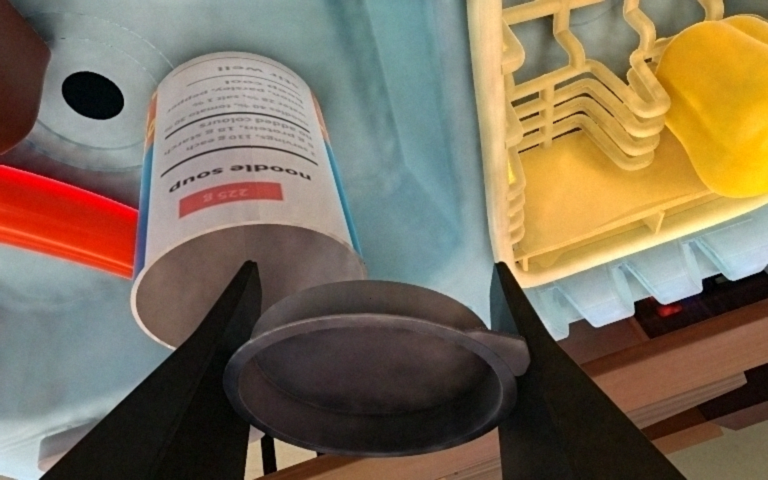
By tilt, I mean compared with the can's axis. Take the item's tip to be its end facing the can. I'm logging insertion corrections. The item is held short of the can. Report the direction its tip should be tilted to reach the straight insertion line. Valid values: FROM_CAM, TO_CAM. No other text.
TO_CAM

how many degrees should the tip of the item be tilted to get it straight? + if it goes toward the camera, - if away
+4°

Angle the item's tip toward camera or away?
toward

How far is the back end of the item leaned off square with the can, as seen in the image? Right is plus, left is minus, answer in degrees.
-15°

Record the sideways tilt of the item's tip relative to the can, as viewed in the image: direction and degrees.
Right, 15°

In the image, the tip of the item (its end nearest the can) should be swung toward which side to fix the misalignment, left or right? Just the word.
left

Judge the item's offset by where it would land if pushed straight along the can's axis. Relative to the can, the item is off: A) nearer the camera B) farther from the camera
A

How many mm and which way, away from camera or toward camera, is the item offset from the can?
2.8 mm toward the camera.

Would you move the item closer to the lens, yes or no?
No

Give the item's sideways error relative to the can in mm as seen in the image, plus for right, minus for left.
+26.2 mm

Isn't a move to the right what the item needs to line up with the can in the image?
No
